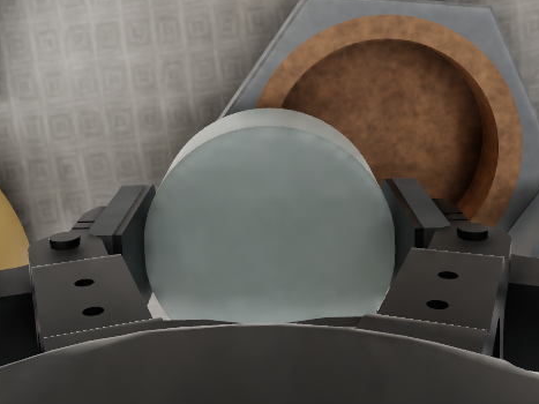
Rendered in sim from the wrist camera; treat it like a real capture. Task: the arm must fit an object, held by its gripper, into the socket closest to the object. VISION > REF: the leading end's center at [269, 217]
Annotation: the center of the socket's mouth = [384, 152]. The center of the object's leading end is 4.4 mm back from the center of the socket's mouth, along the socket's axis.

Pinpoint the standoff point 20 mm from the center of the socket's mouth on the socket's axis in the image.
[398, 173]

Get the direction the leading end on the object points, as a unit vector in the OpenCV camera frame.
[0.03, -0.17, 0.99]

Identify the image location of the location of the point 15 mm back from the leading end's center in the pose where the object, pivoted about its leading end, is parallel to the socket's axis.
[269, 238]

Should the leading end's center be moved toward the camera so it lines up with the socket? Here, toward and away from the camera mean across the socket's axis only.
Yes

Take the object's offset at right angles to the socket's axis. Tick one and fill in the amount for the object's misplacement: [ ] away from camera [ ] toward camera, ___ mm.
Away from camera, 6.5 mm

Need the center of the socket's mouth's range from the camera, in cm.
17.6 cm

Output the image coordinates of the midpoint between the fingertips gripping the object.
[269, 229]

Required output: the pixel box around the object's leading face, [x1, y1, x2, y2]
[159, 108, 380, 320]

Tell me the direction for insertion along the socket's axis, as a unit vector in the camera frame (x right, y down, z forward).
[0.03, -0.16, 0.99]

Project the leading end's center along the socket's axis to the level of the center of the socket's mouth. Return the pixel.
[269, 211]
